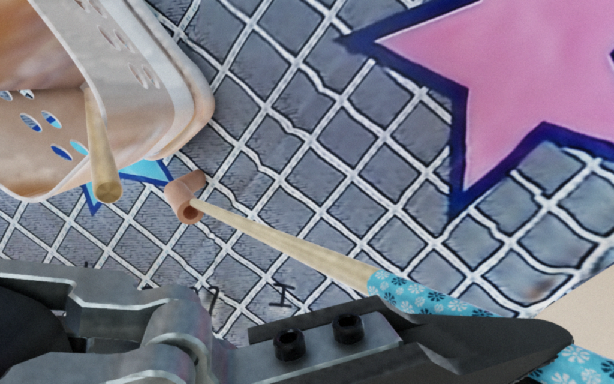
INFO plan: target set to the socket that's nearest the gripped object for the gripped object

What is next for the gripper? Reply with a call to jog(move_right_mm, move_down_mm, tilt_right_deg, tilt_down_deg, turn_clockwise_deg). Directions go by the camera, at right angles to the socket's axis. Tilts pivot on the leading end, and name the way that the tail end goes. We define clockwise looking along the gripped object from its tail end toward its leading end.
jog(-2.2, 6.9, -6, 9, 0)
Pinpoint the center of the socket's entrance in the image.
(191, 212)
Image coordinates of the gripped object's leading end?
(193, 202)
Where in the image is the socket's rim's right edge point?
(198, 211)
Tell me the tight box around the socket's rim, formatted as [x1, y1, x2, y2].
[183, 205, 198, 219]
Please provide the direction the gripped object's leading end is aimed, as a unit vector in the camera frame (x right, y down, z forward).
[-0.58, -0.13, 0.80]
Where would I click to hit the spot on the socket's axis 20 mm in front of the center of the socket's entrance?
(199, 223)
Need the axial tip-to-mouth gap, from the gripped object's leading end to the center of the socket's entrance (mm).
0.9
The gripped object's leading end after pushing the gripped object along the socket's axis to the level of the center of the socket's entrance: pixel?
(193, 201)
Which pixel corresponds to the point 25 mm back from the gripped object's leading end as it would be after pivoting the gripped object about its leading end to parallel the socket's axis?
(204, 215)
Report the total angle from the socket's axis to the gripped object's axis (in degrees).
11
